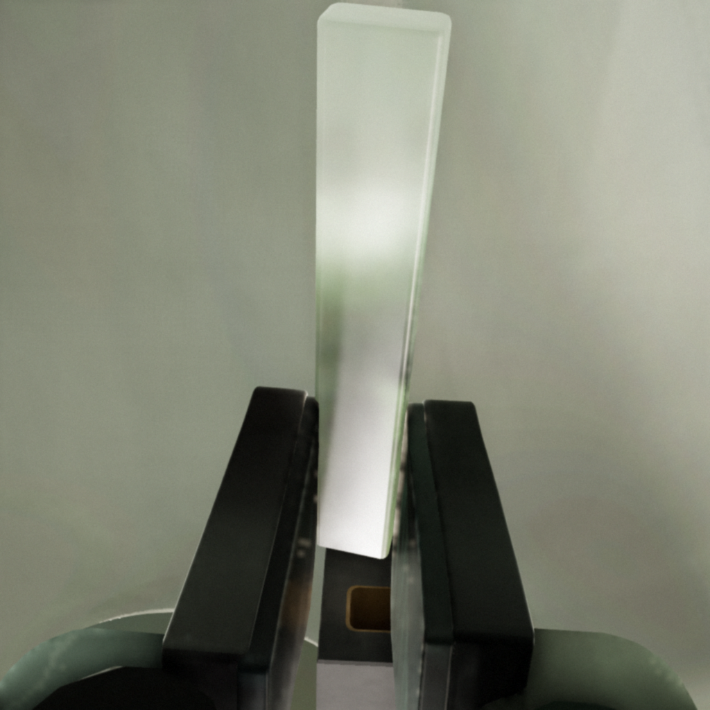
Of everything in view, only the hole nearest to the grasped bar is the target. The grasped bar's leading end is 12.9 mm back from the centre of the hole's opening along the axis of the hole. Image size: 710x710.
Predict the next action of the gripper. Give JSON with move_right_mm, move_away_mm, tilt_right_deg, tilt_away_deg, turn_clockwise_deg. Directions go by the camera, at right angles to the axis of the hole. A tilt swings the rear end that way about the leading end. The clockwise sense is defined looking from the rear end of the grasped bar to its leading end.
{"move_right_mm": 5.4, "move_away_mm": 0.1, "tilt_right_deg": -1, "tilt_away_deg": 6, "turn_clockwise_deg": -11}
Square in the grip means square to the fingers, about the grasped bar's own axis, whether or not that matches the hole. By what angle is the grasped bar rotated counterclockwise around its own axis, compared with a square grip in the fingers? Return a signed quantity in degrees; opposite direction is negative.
-11
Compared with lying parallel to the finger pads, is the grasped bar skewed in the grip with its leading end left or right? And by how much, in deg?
0°
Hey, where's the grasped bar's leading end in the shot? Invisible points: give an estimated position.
(353, 538)
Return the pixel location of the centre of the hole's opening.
(391, 609)
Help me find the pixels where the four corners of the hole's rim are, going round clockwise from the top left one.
(350, 587), (430, 590), (433, 632), (349, 628)
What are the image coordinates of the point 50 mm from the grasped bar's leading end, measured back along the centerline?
(377, 151)
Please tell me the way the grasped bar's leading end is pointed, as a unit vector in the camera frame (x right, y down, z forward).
[-0.04, 0.77, 0.63]
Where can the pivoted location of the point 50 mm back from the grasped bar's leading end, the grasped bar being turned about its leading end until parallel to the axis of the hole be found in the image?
(373, 129)
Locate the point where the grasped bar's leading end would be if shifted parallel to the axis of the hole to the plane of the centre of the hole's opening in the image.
(350, 606)
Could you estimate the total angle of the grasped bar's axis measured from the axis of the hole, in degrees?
6°
